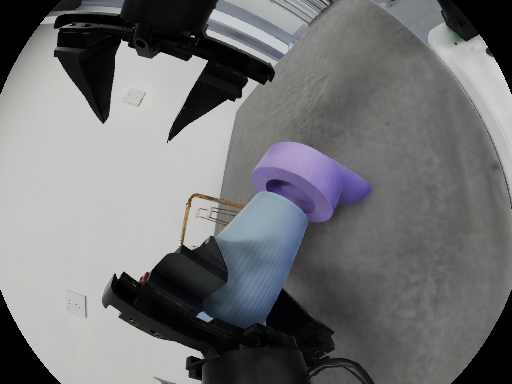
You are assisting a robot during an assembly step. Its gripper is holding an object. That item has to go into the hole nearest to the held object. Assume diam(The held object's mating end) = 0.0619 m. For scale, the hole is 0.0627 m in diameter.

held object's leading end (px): (281, 210)
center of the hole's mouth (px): (289, 197)
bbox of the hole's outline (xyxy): [265, 179, 315, 213]
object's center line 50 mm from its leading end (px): (254, 253)
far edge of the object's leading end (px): (276, 218)
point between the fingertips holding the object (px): (241, 261)
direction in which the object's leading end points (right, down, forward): [0.53, -0.75, 0.39]
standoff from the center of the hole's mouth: 25.2 mm
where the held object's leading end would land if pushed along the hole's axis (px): (293, 190)
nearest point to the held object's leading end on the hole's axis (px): (279, 216)
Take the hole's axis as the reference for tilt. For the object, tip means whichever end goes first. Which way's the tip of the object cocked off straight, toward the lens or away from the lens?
Away
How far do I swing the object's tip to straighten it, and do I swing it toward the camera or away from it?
2.2°, toward the camera
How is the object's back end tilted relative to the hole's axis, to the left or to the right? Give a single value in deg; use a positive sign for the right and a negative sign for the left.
-1.2
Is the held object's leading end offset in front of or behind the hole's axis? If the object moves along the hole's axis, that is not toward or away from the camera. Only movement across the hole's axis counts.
in front
